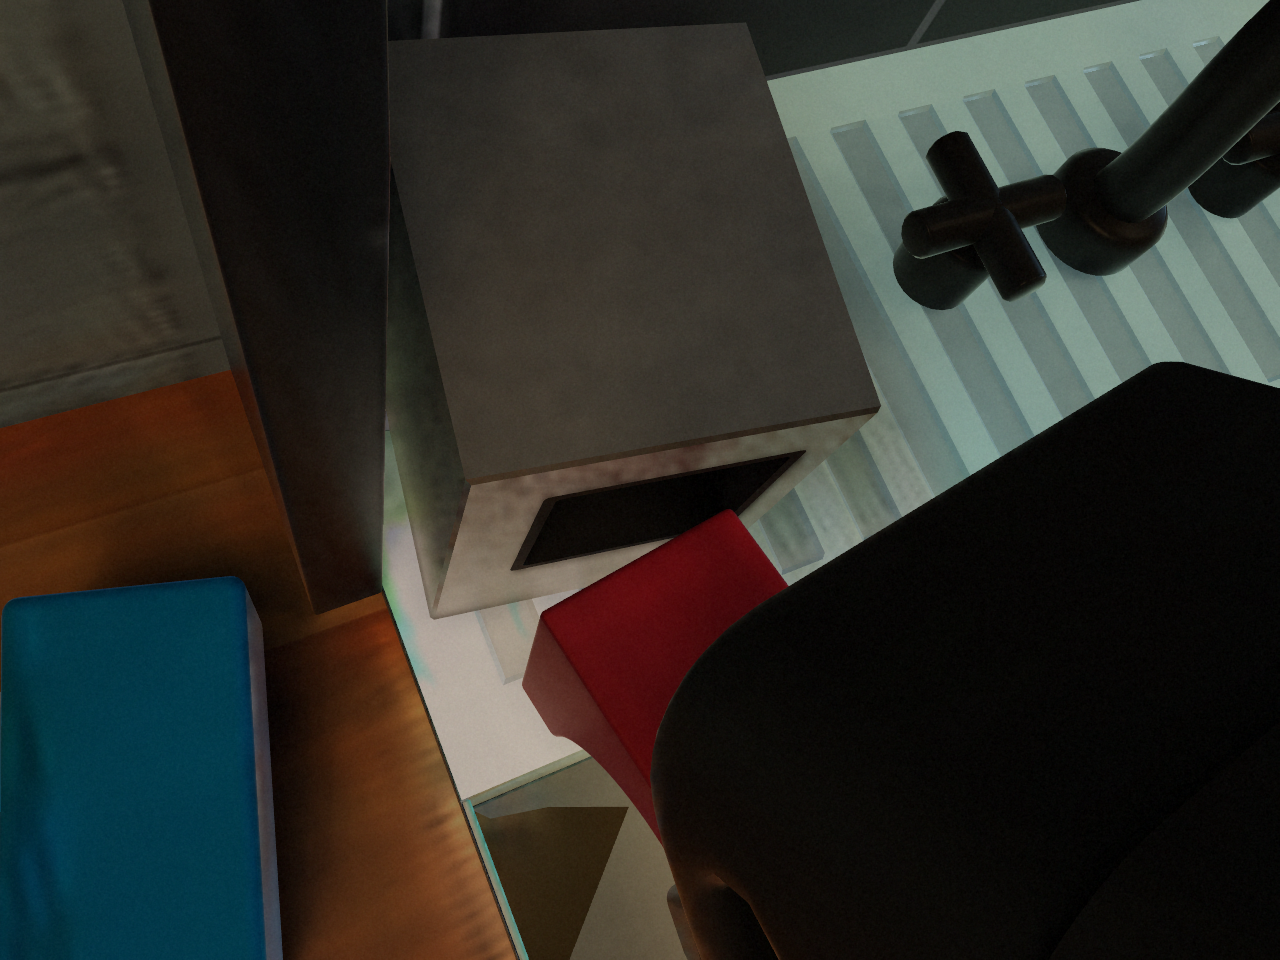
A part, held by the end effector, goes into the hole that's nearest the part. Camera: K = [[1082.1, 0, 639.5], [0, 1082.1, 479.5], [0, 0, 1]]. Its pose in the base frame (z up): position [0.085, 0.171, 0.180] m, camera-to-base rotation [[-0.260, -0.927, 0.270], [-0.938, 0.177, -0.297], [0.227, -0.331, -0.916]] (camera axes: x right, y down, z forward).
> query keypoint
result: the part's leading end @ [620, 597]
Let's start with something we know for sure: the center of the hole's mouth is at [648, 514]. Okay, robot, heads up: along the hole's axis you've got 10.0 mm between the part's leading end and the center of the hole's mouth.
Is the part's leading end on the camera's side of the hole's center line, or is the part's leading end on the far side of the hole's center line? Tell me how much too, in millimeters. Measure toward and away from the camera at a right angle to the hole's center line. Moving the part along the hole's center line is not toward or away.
1.3 mm to the far side
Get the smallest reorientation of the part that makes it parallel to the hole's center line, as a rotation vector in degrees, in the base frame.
[0, -9, -17]
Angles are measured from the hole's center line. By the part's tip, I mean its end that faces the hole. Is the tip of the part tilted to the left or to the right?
The tip is tilted to the left.
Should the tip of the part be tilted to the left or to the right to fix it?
The tip should be tilted to the right.
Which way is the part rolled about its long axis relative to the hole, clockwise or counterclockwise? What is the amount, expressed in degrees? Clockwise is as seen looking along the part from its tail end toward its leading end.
1 deg clockwise
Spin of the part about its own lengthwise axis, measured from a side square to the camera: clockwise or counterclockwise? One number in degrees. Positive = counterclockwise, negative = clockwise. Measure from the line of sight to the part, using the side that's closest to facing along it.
-20
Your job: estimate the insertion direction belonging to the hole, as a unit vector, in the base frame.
[1.00, 0.00, 0.00]
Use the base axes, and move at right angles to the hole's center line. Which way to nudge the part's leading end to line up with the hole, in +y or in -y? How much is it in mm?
6.2 mm -y
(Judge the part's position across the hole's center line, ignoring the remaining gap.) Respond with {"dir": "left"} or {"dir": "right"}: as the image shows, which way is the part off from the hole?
{"dir": "left"}
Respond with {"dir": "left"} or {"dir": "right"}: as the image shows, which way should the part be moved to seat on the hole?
{"dir": "right"}
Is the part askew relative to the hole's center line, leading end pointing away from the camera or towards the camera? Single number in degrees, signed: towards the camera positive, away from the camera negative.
-4
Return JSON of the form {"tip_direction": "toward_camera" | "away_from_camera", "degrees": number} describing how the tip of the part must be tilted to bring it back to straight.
{"tip_direction": "toward_camera", "degrees": 4}
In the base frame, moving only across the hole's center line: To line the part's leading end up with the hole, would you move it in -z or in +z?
+z
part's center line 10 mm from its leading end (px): [660, 657]
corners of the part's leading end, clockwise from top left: [538, 611], [731, 503], [684, 587], [518, 684]
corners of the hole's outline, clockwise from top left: [556, 500], [791, 456], [720, 525], [522, 566]
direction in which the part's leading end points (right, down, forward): [-0.56, -0.77, 0.31]
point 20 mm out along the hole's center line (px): [687, 653]
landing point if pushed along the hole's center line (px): [602, 529]
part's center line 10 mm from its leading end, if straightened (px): [639, 668]
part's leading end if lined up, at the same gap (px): [667, 582]
